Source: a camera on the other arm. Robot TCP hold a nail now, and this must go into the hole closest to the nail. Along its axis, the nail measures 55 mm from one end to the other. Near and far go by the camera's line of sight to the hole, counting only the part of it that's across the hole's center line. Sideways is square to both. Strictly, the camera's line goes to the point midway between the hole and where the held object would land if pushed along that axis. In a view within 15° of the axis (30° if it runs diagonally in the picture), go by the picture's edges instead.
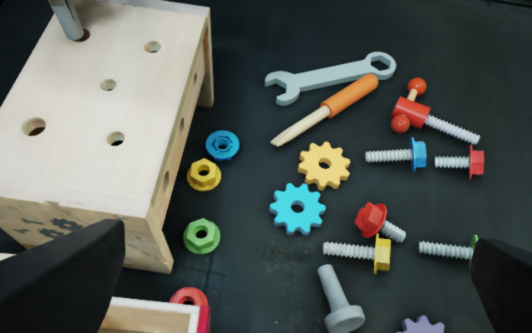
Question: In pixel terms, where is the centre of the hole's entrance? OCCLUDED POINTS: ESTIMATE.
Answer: [80, 35]
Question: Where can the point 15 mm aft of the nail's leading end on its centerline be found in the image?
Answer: [68, 19]
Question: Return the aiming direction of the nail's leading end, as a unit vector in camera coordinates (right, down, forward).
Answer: [0.00, 0.55, 0.83]
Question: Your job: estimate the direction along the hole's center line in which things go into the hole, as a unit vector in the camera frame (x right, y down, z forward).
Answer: [-0.07, 0.52, 0.85]
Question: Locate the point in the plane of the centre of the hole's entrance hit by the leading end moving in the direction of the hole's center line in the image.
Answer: [76, 36]
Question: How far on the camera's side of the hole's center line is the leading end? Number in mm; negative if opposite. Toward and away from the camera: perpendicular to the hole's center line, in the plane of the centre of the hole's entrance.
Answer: 0.8
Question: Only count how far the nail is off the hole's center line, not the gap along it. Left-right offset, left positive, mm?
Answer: 3.5 mm
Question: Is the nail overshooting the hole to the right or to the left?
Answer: left
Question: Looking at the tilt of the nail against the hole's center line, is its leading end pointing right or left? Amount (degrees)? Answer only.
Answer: 2 degrees right
